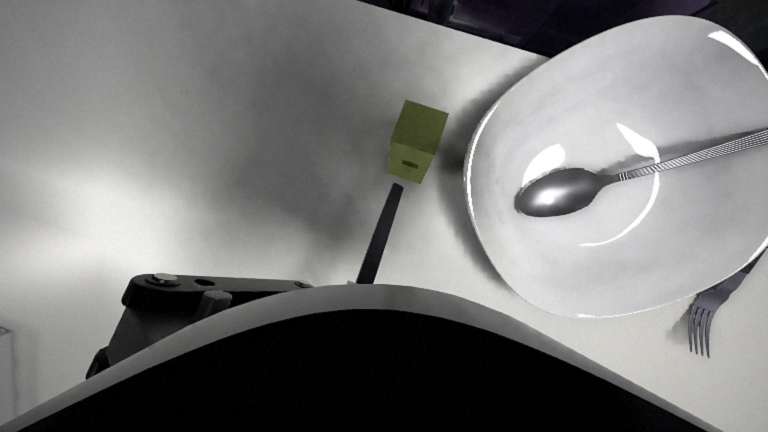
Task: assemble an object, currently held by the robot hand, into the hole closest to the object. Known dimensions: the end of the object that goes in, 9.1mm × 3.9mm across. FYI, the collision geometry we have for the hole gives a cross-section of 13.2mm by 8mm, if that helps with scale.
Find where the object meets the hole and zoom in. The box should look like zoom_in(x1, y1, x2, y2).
zoom_in(340, 140, 440, 240)
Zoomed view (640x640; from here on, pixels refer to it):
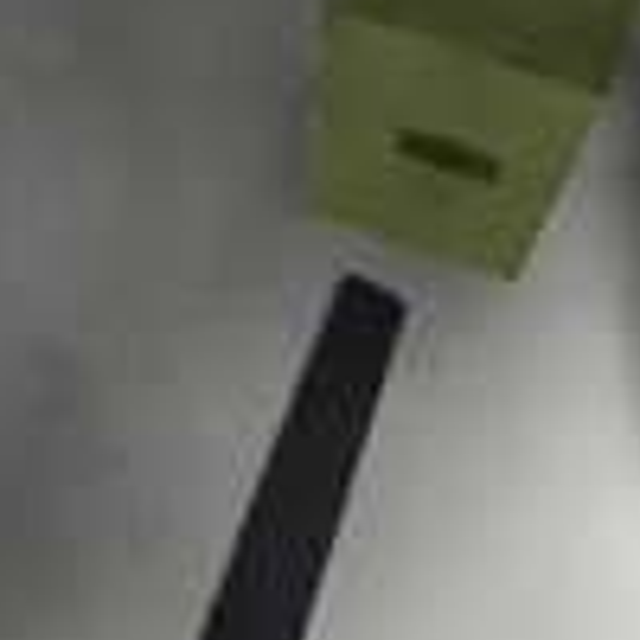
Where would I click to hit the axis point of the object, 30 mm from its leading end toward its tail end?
(291, 525)
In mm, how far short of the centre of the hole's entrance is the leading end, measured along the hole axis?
20.7 mm
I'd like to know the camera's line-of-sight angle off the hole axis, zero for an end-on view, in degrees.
64.6 deg
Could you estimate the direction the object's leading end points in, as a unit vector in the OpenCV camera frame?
[0.32, -0.90, 0.30]
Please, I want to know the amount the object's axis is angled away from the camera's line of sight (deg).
64.4 deg
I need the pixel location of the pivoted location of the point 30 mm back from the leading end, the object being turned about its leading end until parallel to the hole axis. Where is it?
(287, 530)
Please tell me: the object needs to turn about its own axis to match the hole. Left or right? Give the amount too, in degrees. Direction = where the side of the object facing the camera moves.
Can't tell exactly from this view: somewhere between 28.0 deg left and 10.0 deg right. A closer look or another angle would help.
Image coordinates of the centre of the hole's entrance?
(447, 155)
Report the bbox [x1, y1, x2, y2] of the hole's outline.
[393, 128, 502, 184]
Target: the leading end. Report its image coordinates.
(375, 286)
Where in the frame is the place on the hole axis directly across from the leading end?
(392, 310)
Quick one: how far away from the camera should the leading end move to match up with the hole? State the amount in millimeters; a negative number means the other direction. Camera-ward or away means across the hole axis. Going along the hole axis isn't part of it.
5.6
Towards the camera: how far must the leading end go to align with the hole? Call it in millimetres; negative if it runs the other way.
-5.6
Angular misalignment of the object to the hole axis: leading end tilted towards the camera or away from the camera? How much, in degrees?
Away, 5.5 deg
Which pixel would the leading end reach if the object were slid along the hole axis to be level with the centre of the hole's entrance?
(432, 127)
